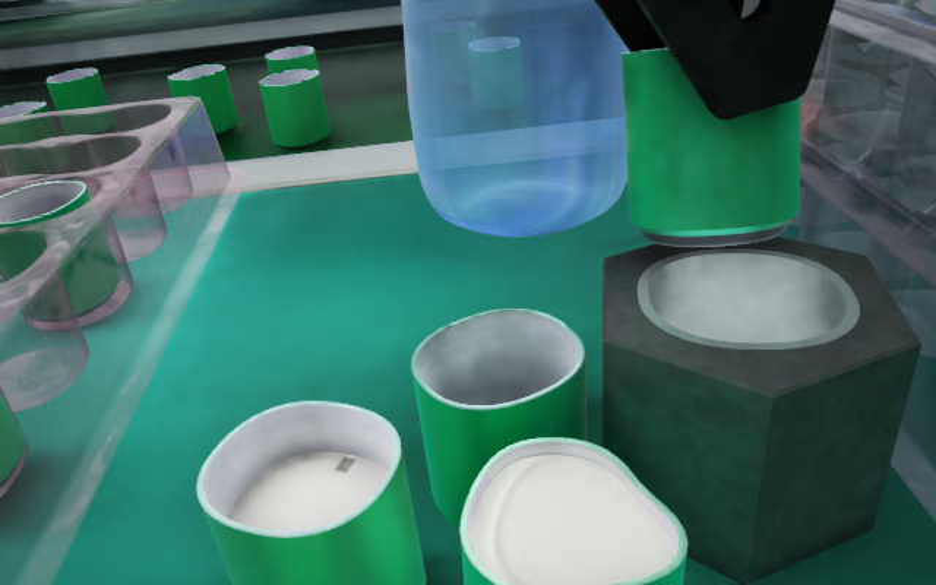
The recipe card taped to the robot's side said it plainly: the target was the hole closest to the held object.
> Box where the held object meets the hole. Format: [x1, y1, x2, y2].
[476, 40, 936, 500]
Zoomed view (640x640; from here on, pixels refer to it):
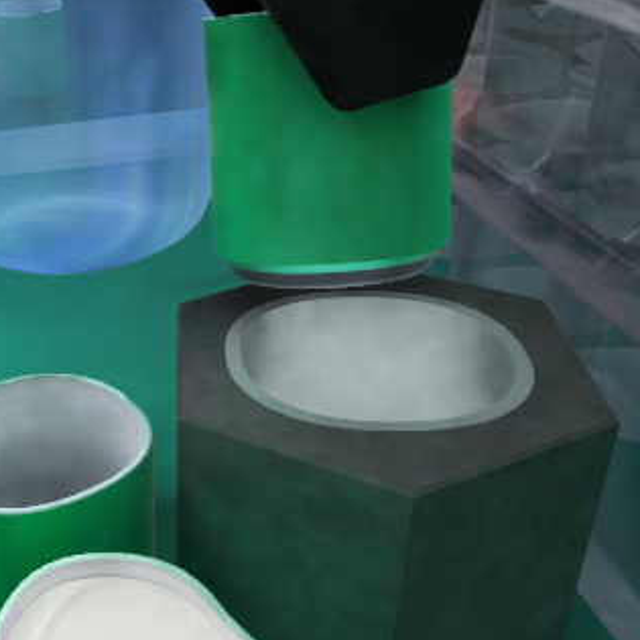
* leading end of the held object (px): (327, 272)
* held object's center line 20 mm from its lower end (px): (325, 126)
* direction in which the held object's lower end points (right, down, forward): [0.11, 0.95, 0.29]
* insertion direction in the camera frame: [0.09, 0.85, 0.51]
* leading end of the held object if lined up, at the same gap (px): (374, 333)
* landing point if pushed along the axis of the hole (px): (326, 290)
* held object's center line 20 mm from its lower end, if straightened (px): (339, 134)

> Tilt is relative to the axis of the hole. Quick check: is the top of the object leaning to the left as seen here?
Yes.

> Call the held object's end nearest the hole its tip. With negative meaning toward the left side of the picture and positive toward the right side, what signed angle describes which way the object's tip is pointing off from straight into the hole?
+5°

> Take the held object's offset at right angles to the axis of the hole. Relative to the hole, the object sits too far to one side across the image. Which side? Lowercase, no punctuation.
left

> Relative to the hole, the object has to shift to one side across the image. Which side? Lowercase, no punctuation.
right

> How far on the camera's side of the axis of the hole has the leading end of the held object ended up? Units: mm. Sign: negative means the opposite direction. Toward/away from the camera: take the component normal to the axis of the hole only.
-16

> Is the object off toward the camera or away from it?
away

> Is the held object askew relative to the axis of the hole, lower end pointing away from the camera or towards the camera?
towards

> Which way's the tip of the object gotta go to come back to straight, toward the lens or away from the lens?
Away
